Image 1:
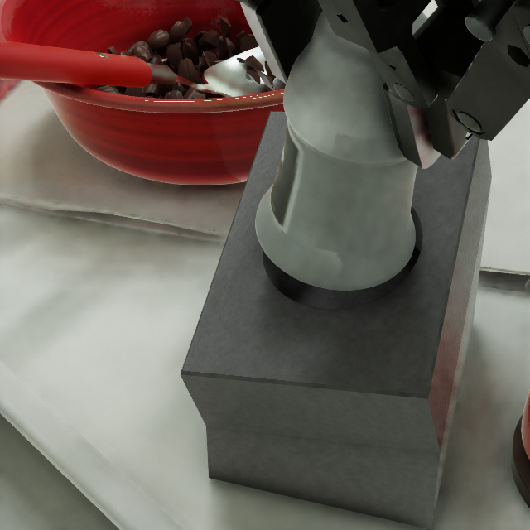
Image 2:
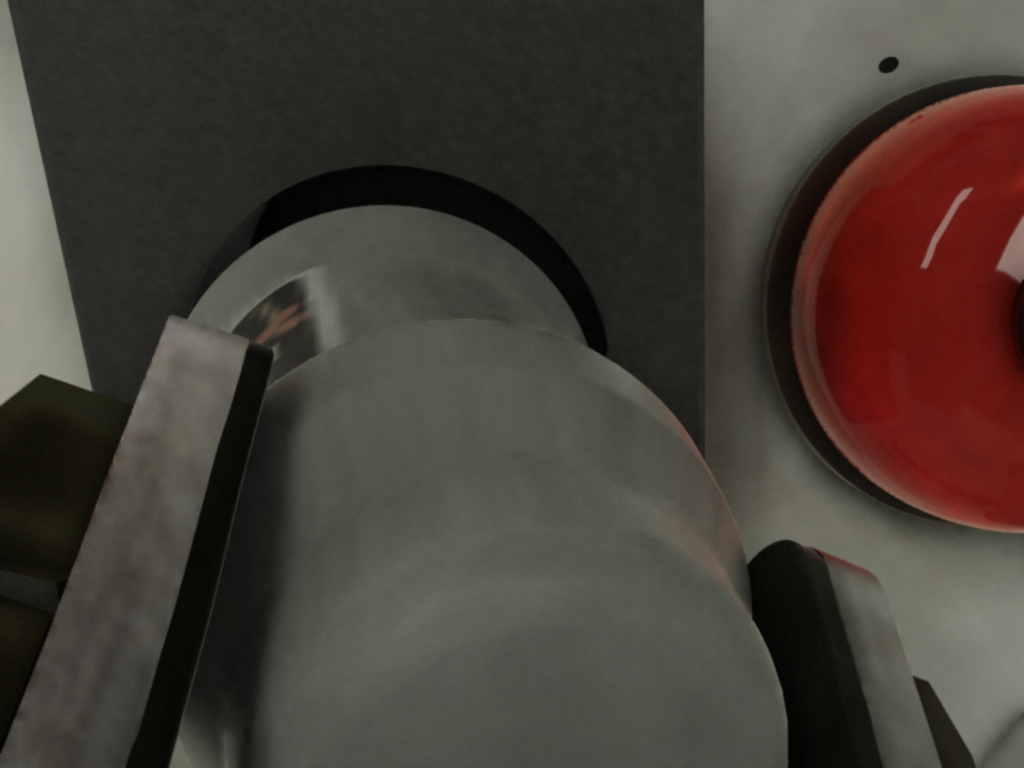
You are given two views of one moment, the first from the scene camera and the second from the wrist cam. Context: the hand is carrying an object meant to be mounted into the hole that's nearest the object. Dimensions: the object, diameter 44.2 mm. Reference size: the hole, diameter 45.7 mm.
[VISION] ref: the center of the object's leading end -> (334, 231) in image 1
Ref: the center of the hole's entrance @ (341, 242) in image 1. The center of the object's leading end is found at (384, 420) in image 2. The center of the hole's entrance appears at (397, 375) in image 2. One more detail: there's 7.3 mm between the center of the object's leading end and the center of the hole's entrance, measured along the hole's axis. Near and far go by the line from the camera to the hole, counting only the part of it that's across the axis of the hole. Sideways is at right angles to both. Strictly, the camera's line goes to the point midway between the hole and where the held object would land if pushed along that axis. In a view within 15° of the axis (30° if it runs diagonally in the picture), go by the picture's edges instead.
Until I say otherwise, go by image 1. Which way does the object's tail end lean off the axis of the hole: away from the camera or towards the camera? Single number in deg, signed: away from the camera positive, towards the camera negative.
0
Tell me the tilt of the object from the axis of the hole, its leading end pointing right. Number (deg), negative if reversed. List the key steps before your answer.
Leading end at (334, 231)
50 mm back along its center line: (364, 90)
If it were straight, that would be at (298, 101)
The difference has a component of 66.6 px right
At about 4.1 px/mm, that's 66.6 / 4.1 = 16.2 mm
Its tail end leans asin(16.2 / 50) = 19° that way, so its leading end points left
Answer: -19
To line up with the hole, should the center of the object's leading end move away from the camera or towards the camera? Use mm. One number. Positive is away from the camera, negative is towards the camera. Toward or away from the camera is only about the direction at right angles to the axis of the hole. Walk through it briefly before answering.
Image 1: leading end at (334, 231), hole at (341, 242)
Image 2: leading end at (384, 420), hole at (397, 375)
Let g be the gap along the axis, d the offset away from image 1's camera, and s the offset to the right in image 1
s ≈ -1.0 mm
In image 1 it looks 3.5 mm out along the axis: 0.65 g + 0.76 d = 3.5
In image 2 it looks 4.8 mm out along the axis: 0.43 g - 0.56 d - 0.71 s = 4.8
Solving: g = 7.3 mm, d = -1.7 mm
Answer: +1.7
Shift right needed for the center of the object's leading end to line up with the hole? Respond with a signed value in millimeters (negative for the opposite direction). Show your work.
Leading end at (334, 231), hole at (341, 242)
Gap along the axis ≈ 7.3 mm
Pushed straight in, it lands at (339, 248)
Its miss has a component of 3.7 px left
Scale that way ≈ 3.57 px/mm
Offset = 3.7 / 3.57 = 1.0 mm
Answer: +1.0
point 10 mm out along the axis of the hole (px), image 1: (335, 220)
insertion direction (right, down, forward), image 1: [0.22, 0.62, 0.76]
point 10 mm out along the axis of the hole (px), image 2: (380, 414)
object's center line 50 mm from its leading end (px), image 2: (466, 632)
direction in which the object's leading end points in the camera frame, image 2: [-0.20, -0.24, 0.95]
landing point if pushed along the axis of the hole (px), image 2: (396, 391)
